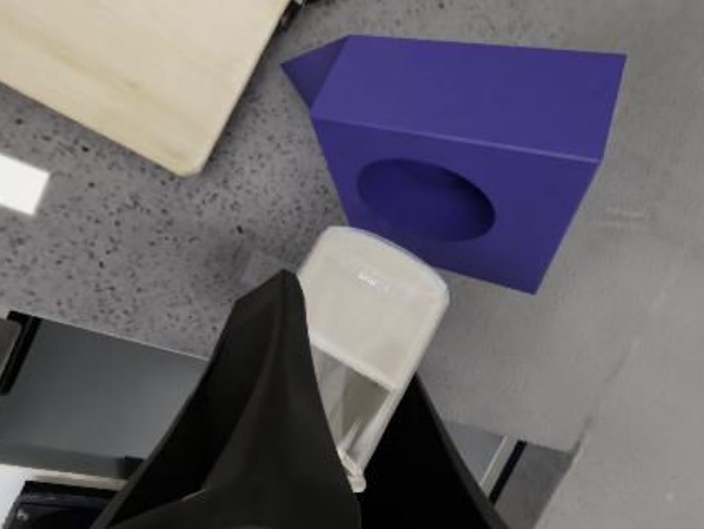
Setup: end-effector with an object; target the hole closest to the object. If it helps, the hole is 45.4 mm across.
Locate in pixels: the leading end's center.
(388, 258)
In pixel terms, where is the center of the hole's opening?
(421, 204)
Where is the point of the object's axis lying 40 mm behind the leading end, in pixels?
(324, 374)
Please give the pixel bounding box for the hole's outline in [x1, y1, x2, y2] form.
[355, 158, 495, 241]
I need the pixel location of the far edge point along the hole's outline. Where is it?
(409, 232)
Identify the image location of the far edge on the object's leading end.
(384, 272)
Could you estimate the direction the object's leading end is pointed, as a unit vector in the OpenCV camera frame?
[0.50, -0.84, 0.19]
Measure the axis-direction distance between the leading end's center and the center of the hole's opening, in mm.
21 mm
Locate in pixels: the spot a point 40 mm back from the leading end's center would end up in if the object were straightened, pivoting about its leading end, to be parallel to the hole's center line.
(339, 382)
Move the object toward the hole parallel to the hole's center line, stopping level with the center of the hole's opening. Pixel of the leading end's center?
(411, 201)
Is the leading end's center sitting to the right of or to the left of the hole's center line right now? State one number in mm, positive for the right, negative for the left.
-3
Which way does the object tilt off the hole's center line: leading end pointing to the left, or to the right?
right
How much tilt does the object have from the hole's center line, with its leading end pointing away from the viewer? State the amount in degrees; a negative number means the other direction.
-6.8
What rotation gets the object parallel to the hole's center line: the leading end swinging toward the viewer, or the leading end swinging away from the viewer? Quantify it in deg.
away, 6.8 degrees
